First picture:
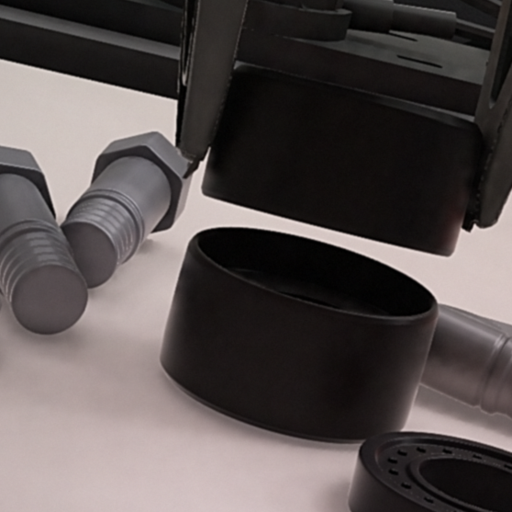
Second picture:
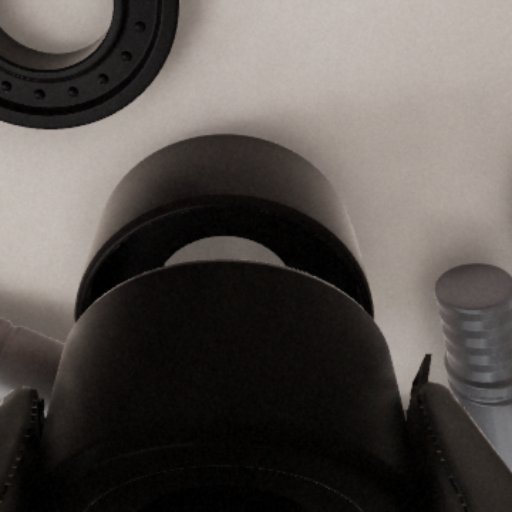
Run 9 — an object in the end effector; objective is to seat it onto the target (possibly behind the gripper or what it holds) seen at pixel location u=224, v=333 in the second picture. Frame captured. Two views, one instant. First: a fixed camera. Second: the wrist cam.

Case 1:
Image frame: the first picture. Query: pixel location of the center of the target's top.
x=315, y=270
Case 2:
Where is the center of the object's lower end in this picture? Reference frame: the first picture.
x=325, y=226
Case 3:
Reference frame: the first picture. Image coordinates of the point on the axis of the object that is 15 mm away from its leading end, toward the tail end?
x=347, y=141
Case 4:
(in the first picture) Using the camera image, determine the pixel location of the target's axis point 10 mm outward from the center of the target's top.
x=330, y=215
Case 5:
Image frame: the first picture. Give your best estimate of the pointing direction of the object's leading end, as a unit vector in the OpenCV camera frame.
[-0.24, 0.97, -0.02]
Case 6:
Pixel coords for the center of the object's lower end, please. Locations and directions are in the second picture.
x=226, y=371
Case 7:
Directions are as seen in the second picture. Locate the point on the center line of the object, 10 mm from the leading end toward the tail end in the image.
x=225, y=441
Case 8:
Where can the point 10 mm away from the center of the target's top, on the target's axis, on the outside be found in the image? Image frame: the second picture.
x=224, y=382
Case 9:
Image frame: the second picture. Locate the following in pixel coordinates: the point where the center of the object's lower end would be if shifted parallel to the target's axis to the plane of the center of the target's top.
x=226, y=332
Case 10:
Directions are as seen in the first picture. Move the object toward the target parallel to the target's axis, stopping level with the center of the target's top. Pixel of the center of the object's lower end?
x=313, y=270
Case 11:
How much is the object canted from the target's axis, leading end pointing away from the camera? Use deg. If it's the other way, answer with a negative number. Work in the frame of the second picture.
-12
